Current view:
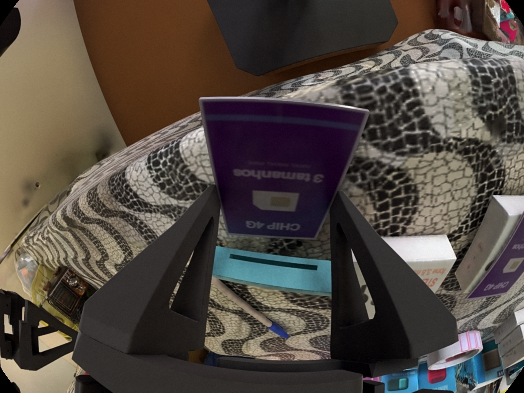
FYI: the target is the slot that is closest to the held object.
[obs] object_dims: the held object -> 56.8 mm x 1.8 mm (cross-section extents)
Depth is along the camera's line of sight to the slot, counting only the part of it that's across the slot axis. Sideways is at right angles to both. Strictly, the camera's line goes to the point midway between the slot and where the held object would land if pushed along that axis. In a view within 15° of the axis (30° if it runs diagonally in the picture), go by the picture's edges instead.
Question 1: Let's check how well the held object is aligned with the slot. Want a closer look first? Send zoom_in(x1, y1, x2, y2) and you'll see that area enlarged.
zoom_in(110, 30, 390, 310)
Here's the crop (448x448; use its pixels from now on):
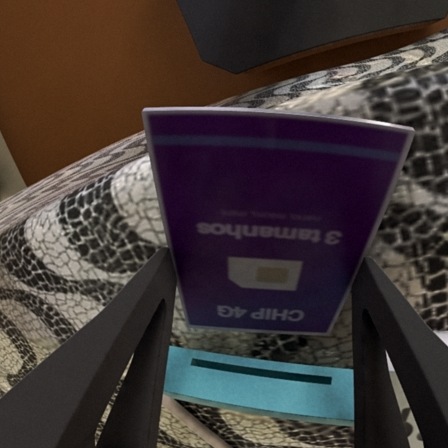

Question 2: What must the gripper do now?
Swing the held object's tail end 14 degrees left, pivoting on its leading end. Turn it 8 degrees clockwise, as seen from its tail end. Shift the held object 0.76 cm left and 1.36 cm to the near side. Then guide it straight in.

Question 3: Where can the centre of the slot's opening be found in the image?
(258, 372)

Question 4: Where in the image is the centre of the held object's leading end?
(258, 330)

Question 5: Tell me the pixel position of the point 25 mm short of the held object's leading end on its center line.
(262, 296)

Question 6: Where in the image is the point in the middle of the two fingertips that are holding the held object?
(266, 265)

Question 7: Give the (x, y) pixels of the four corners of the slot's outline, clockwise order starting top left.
(192, 358), (331, 376), (330, 384), (190, 365)

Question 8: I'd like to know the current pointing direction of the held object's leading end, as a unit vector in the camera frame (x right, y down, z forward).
[-0.02, 0.61, 0.79]

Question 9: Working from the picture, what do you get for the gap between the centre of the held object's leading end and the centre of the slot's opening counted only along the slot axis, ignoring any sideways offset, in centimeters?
0.64

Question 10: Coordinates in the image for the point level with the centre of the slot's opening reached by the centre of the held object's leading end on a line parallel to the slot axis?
(260, 336)

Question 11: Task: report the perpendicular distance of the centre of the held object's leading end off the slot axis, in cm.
1.55
